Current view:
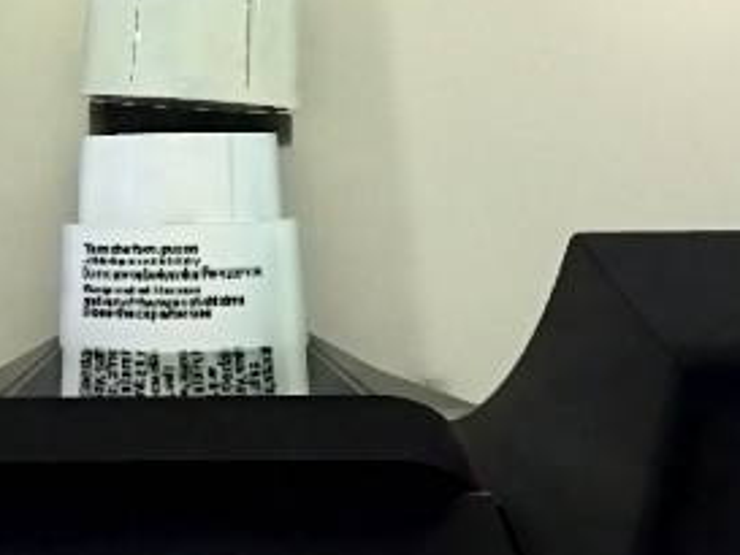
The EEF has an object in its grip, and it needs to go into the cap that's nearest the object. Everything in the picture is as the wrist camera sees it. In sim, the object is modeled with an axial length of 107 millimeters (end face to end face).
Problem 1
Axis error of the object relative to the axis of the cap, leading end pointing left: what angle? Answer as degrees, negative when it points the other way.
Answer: 4.7

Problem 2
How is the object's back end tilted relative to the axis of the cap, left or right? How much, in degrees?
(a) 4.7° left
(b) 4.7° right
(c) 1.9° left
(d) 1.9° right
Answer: b

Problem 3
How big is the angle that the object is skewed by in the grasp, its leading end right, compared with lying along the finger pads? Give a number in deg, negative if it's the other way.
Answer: -0.6

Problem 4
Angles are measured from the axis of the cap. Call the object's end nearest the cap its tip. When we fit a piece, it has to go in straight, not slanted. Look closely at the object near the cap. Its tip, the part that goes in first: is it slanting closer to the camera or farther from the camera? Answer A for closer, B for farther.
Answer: B

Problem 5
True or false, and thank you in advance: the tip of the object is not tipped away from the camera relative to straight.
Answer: False

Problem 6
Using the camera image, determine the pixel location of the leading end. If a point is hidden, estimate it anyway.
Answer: (178, 137)

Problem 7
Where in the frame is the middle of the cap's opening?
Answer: (188, 104)

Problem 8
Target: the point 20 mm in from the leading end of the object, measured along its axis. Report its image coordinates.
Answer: (181, 247)

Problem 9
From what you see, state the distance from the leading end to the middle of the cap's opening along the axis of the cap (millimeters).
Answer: 6.5

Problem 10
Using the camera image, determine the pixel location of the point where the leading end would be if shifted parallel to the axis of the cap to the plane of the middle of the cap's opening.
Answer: (180, 104)

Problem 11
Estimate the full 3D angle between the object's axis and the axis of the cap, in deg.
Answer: 5.2
